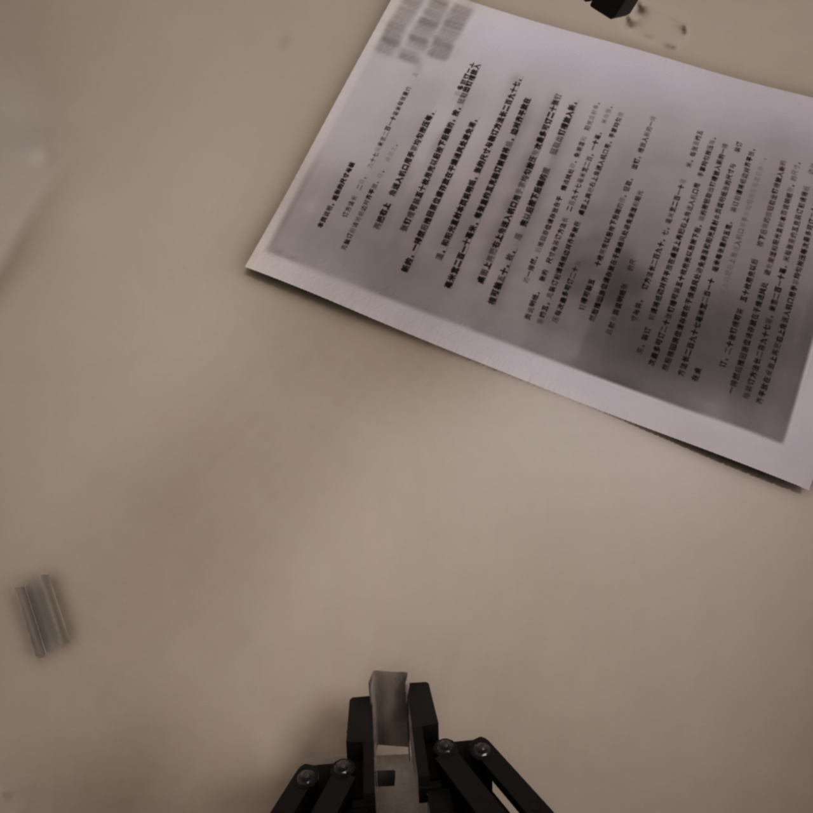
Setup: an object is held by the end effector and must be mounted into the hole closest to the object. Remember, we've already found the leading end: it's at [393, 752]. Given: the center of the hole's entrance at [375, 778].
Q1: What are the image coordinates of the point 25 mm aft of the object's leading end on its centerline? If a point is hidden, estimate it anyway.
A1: [389, 684]
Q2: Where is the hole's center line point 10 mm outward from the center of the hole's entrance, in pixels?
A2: [373, 749]
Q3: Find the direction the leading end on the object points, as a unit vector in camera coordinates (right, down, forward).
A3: [0.05, 0.99, 0.15]
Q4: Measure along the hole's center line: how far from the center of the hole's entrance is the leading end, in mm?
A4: 8 mm
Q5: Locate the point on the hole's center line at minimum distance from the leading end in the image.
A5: [373, 754]
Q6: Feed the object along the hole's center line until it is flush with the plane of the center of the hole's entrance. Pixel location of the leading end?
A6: [394, 775]
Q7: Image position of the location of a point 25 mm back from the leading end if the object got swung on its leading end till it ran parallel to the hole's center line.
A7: [388, 679]
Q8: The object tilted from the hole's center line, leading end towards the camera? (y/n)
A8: No
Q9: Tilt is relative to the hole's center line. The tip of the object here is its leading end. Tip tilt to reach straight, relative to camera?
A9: 7° toward the camera.
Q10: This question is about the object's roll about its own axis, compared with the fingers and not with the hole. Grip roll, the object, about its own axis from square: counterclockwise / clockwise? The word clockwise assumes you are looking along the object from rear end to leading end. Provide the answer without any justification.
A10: Clockwise
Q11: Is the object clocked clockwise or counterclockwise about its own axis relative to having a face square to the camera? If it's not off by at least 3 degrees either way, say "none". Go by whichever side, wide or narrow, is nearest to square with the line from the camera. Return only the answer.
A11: Clockwise
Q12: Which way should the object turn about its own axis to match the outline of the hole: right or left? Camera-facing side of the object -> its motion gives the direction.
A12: Right
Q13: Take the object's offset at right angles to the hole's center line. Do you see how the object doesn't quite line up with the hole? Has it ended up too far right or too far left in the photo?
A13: It's ended up too far right.
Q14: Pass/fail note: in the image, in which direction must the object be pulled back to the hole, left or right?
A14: Left
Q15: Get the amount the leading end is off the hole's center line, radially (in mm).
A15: 7 mm
